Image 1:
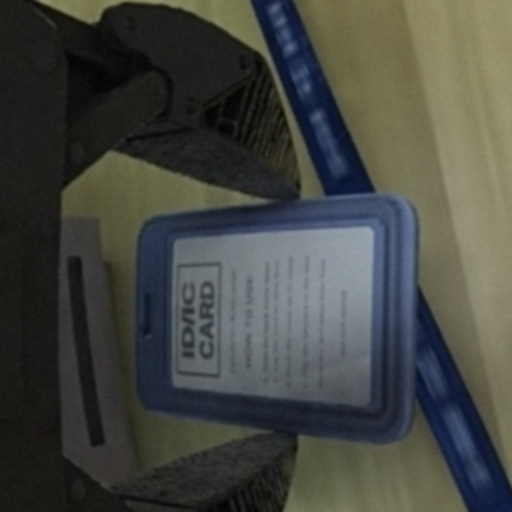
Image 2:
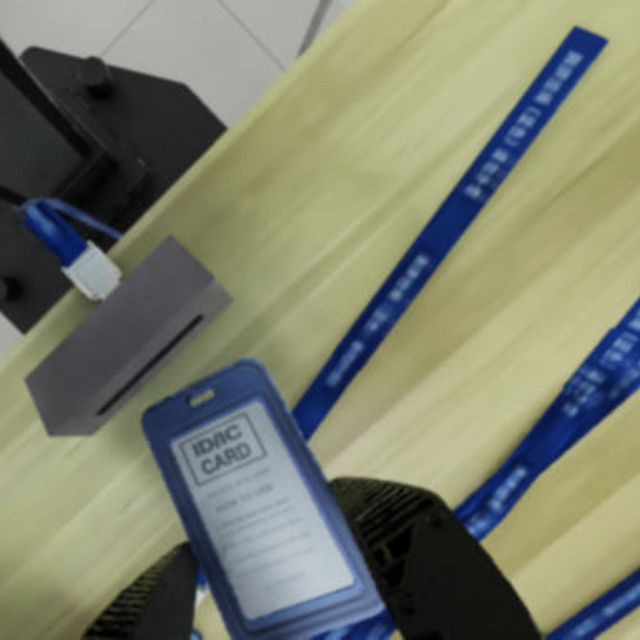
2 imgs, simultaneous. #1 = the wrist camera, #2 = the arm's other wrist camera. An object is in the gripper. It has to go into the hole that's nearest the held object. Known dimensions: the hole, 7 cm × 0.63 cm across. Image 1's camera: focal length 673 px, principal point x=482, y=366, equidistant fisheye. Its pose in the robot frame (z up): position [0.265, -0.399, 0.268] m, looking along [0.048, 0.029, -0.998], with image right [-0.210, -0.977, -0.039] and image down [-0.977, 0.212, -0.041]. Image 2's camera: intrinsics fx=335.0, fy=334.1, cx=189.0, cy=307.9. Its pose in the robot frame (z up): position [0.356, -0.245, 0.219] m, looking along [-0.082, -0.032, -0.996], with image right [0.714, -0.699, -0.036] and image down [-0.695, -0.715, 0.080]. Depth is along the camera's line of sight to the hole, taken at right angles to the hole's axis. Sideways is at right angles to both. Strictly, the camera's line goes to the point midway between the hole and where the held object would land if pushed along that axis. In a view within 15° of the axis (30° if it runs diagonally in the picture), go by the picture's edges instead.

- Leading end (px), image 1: x=138, y=314
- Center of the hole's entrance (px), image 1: x=83, y=349
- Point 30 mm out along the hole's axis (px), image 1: x=115, y=328
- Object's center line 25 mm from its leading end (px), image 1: x=185, y=314
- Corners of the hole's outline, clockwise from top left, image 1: x=66, y=255, x=81, y=255, x=106, y=445, x=90, y=448
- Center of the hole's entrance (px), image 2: x=149, y=366
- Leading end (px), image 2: x=194, y=383
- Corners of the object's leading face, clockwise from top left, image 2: x=141, y=410, x=248, y=355, x=249, y=355, x=146, y=408
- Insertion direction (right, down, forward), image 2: [-0.57, -0.65, 0.50]
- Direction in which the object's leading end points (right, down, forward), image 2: [-0.44, -0.86, 0.26]
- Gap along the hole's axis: 15.2 mm
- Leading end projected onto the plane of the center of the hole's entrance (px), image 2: x=177, y=360
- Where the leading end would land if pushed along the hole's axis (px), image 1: x=121, y=324
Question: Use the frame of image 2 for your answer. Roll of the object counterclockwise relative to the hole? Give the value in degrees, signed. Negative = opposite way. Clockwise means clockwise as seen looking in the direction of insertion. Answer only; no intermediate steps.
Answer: 1
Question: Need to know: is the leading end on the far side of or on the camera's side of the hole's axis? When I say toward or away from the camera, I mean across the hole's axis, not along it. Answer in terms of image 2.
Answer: Far side
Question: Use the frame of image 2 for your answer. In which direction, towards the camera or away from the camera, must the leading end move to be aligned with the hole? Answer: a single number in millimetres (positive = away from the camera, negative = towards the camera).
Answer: -14.3
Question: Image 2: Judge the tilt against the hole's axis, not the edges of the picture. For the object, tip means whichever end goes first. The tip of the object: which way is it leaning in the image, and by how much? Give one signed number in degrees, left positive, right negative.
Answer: -11°
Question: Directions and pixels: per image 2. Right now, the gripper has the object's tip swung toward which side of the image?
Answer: Right
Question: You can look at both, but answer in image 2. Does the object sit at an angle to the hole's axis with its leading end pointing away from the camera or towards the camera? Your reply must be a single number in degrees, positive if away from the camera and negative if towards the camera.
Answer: -17
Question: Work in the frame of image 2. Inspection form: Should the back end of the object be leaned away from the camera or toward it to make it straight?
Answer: The back end should be leaned 17° toward the camera.
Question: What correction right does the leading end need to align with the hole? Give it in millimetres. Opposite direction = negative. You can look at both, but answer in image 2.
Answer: -12.5
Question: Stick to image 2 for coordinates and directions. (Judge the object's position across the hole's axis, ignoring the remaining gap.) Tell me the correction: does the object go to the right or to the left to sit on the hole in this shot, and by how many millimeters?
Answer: To the left, 12.5 millimeters
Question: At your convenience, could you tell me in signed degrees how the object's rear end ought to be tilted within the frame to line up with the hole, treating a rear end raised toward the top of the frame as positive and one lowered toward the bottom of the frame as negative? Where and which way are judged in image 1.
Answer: +20°
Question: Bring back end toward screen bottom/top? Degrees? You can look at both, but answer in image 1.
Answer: Toward screen top, 20°
